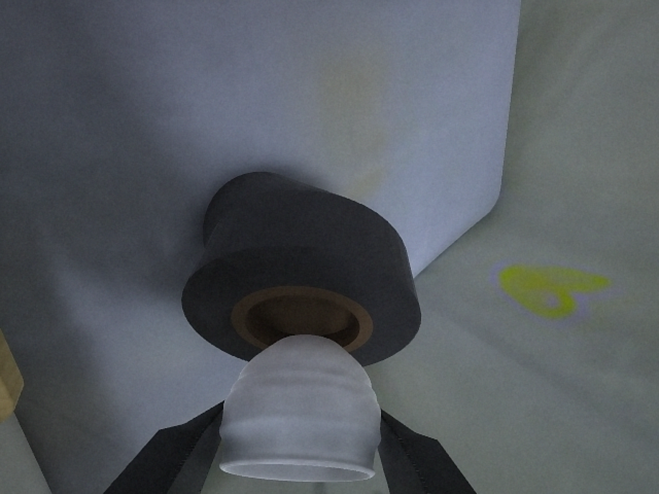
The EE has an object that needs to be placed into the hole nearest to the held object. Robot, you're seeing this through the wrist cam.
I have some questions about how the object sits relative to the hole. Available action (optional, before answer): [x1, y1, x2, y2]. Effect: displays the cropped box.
[180, 214, 460, 494]
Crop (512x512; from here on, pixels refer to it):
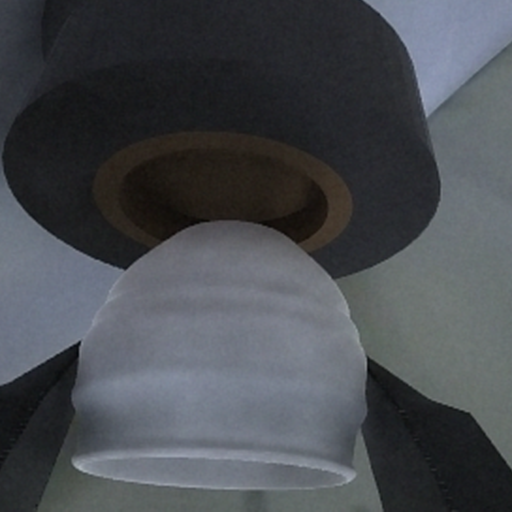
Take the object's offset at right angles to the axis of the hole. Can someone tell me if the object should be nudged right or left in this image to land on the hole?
It should be nudged left.
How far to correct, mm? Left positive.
3.8 mm
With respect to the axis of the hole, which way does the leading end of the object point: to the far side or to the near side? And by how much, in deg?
0°
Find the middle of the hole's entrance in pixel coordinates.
(223, 209)
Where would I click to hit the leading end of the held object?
(234, 247)
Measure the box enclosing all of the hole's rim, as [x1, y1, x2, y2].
[118, 148, 328, 254]
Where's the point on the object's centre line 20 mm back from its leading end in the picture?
(227, 333)
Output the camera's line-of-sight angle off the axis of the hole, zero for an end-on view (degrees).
62
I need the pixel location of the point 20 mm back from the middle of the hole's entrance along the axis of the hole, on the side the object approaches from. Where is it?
(214, 285)
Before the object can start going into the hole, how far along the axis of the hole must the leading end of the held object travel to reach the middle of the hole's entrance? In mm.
10.0 mm
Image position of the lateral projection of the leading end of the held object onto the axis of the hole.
(219, 245)
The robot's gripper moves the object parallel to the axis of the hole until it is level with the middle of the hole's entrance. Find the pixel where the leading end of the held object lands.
(237, 211)
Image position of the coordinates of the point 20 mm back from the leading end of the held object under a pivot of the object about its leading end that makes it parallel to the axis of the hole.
(226, 333)
